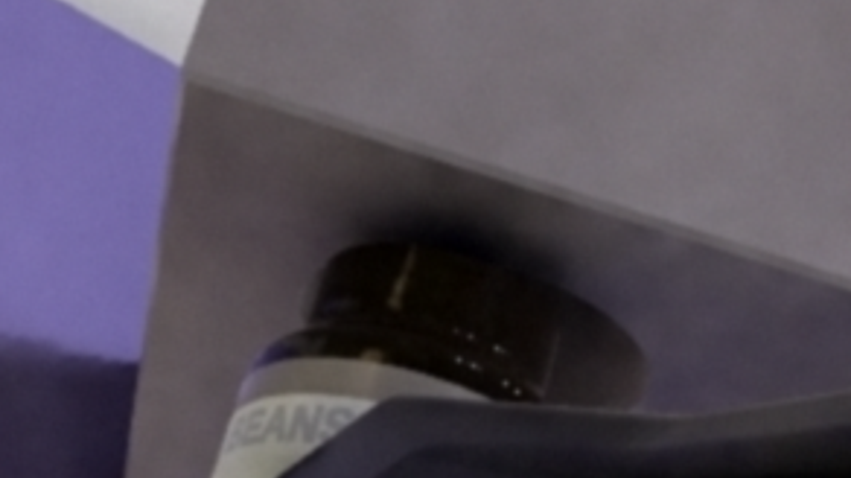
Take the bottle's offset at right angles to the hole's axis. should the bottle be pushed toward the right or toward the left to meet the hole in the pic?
toward the right
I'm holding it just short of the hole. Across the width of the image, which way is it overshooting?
To the left.
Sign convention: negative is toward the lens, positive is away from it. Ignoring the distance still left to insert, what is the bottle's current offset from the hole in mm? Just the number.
-11.1
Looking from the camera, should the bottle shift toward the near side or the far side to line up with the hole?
Far side
